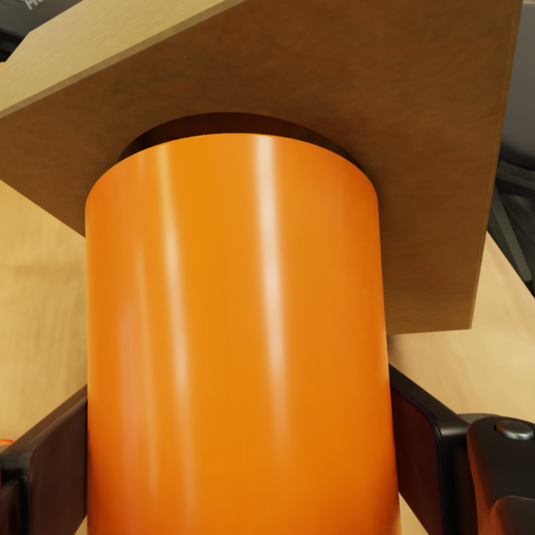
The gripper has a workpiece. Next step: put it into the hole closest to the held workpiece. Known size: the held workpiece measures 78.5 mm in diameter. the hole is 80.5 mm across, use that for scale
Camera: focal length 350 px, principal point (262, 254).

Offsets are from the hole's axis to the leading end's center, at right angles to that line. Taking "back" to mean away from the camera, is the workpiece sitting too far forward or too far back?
too far forward
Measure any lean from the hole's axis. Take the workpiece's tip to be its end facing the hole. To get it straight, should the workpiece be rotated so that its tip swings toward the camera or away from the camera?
Away from the camera
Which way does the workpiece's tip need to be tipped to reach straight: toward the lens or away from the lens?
Away from the lens, by 6.1°.
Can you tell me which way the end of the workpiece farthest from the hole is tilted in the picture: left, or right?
Right
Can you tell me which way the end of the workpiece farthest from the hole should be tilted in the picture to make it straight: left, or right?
Left
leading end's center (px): (236, 232)
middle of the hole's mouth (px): (244, 223)
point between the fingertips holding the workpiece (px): (244, 400)
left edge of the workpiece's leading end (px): (93, 232)
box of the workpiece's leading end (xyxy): [85, 131, 376, 280]
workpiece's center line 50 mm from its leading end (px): (244, 424)
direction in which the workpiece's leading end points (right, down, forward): [-0.07, -0.91, 0.42]
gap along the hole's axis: 7.7 mm
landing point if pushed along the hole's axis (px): (239, 211)
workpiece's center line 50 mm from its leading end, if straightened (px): (212, 423)
